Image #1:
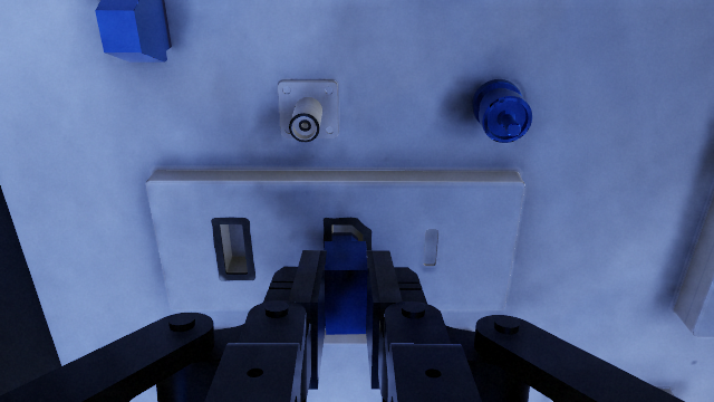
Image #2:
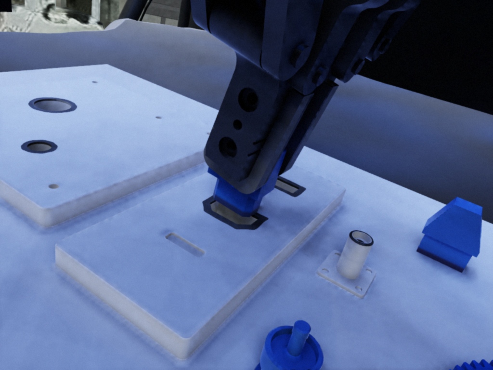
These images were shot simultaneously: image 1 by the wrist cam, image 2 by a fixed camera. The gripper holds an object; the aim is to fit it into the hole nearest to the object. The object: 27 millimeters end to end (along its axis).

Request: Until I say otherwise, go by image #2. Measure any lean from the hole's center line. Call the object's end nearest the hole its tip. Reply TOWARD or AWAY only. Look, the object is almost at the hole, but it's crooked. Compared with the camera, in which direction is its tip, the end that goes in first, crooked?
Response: AWAY
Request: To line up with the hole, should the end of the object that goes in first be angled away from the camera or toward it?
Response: toward
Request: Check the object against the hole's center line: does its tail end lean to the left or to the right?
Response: right
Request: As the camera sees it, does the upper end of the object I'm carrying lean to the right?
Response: Yes
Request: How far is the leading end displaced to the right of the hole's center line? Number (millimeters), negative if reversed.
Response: 0.0
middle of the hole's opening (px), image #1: [346, 249]
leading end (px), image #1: [345, 255]
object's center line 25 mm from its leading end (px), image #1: [345, 299]
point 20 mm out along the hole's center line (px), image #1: [345, 287]
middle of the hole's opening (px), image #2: [231, 211]
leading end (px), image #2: [233, 204]
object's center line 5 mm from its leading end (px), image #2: [237, 193]
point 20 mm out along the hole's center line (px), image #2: [242, 163]
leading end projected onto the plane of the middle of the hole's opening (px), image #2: [232, 211]
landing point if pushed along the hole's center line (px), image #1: [345, 250]
